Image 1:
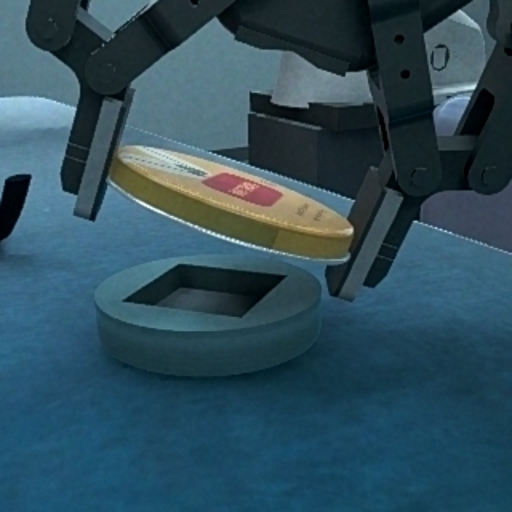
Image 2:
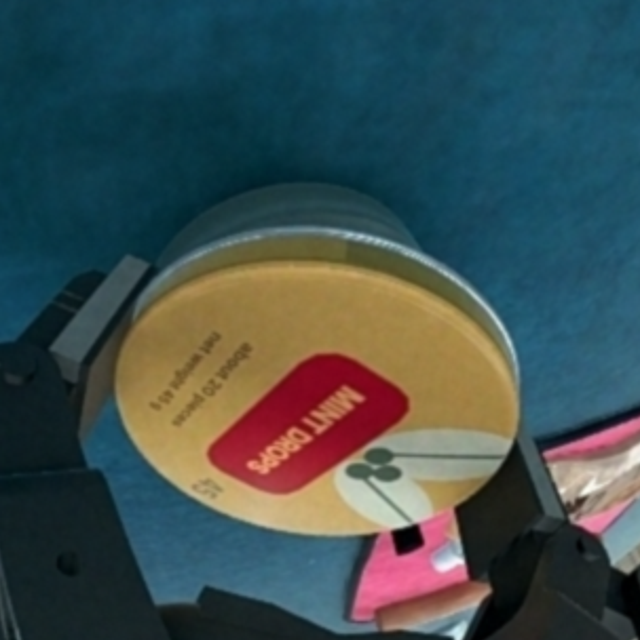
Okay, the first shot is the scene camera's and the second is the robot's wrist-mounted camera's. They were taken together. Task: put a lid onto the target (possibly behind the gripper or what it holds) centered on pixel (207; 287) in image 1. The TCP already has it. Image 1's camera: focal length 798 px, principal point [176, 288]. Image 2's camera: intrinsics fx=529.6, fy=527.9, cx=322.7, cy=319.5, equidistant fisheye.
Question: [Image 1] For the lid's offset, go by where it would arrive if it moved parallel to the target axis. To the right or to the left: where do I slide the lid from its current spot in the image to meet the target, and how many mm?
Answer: To the left, 7.0 mm
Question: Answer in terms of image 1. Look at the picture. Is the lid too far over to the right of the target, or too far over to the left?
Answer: right
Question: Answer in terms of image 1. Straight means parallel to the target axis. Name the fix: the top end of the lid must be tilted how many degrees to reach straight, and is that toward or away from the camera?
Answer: 3 degrees toward the camera
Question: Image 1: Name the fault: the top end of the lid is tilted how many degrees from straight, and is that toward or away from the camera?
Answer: 3 degrees away from the camera
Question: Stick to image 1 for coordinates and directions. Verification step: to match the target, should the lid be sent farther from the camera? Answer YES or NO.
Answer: YES
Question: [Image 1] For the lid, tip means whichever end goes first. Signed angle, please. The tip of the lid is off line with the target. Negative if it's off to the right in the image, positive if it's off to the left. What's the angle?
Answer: 20°
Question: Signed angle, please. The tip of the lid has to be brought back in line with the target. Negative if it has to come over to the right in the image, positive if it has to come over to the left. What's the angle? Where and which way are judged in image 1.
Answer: -20°
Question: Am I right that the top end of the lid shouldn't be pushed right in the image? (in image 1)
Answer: Yes
